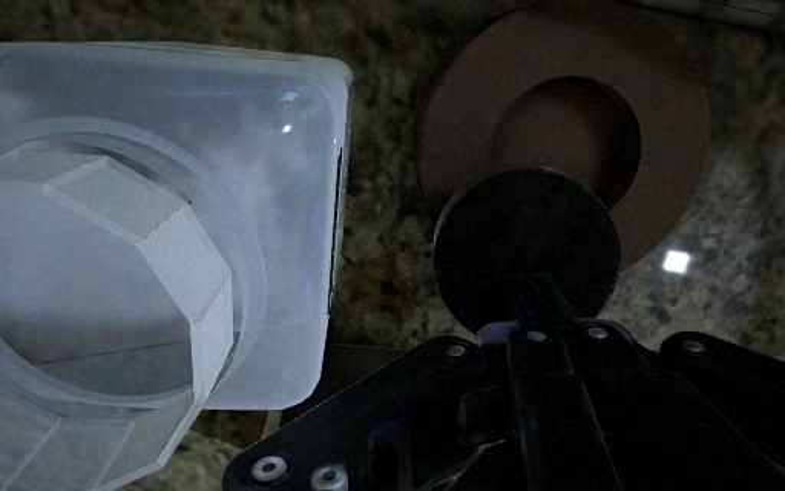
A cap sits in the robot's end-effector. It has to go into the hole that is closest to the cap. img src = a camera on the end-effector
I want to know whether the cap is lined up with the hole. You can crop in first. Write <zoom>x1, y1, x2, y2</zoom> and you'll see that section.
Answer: <zoom>230, 0, 670, 440</zoom>
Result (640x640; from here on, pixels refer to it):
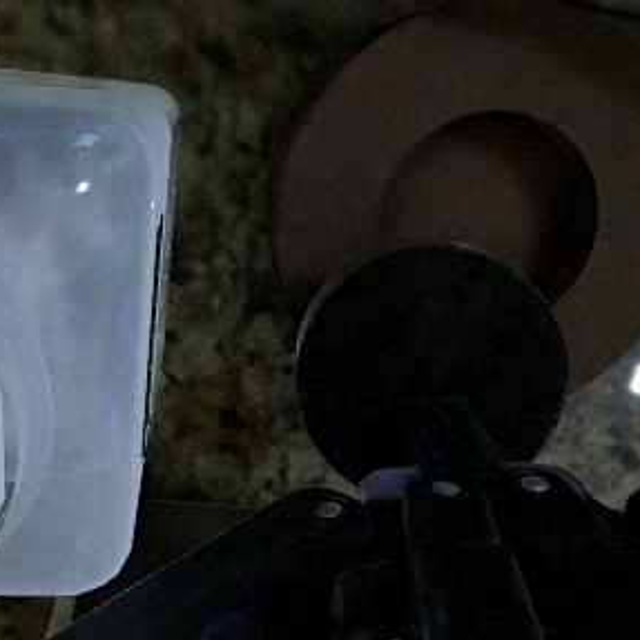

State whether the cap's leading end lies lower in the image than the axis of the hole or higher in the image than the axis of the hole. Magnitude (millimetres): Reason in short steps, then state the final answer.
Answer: Leading end at [416, 358], hole at [486, 228]
Gap along the axis ≈ 24.7 mm
Pushed straight in, it lands at [393, 325]
Its miss has a component of 96.8 px toward the bottom of the picture
Scale that way ≈ 3.87 px/mm
Offset = 96.8 / 3.87 = 25.0 mm
Final answer: 25.0 mm lower

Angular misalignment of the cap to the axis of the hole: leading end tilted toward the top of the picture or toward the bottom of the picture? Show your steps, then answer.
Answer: Leading end at [416, 358]
20 mm back along its center line: [429, 380]
If it were straight, that would be at [440, 391]
The difference has a component of 10.1 px toward the top of the picture
At about 4.54 px/mm, that's 10.1 / 4.54 = 2.2 mm
Its rear end leans asin(2.2 / 20) = 6° that way, so its leading end points toward the bottom of the picture
Final answer: Down

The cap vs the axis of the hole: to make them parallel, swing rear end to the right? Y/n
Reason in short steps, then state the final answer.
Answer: Leading end at [416, 358]
20 mm back along its center line: [429, 380]
If it were straight, that would be at [440, 391]
The difference has a component of 10.7 px to the left
At about 4.83 px/mm, that's 10.7 / 4.83 = 2.2 mm
Its rear end leans asin(2.2 / 20) = 6° that way, so its leading end points to the right
Final answer: Yes

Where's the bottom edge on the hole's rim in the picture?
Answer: [475, 336]

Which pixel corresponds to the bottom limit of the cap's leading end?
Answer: [409, 471]

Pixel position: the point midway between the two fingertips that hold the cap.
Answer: [428, 441]

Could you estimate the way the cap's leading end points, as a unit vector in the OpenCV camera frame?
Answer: [0.08, -0.23, 0.97]

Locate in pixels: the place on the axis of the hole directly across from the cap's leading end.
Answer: [522, 249]
